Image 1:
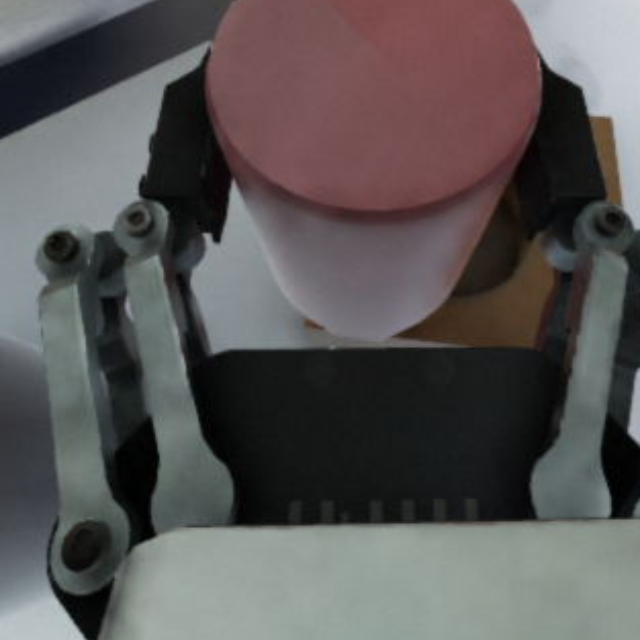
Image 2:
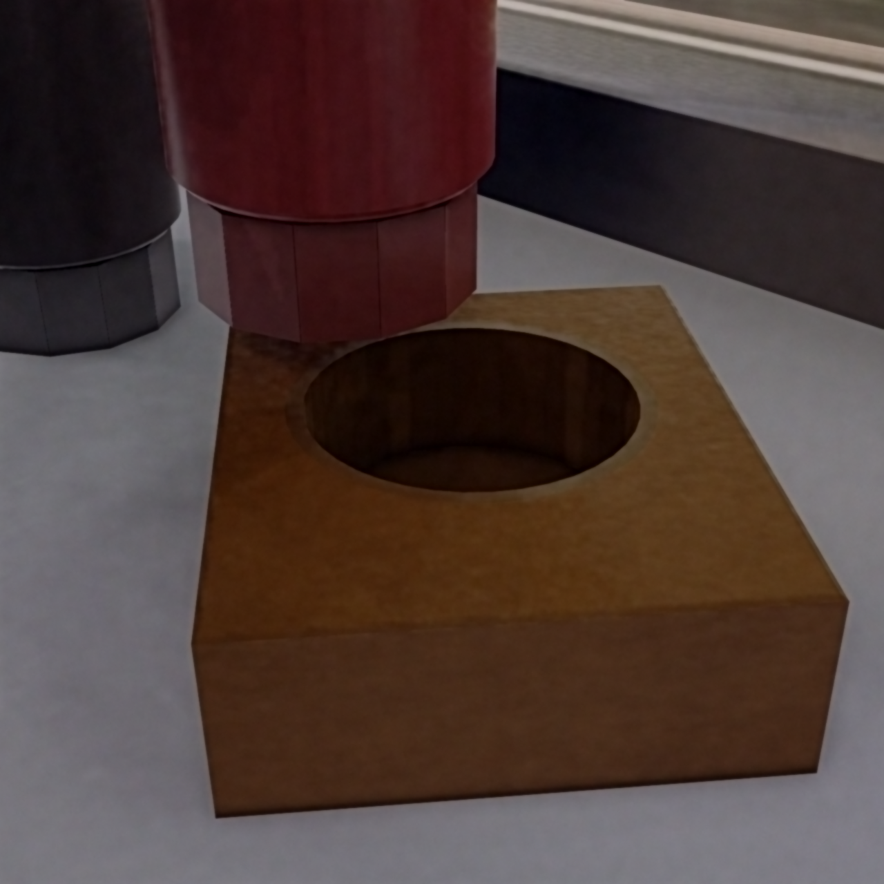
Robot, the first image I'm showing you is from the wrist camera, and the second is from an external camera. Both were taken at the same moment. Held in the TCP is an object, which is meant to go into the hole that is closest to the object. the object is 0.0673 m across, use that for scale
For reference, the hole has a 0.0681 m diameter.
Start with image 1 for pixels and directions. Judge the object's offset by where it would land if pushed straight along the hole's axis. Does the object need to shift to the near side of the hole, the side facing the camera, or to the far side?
far
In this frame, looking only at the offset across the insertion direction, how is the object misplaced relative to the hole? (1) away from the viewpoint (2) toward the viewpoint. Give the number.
2
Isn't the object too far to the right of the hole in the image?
No
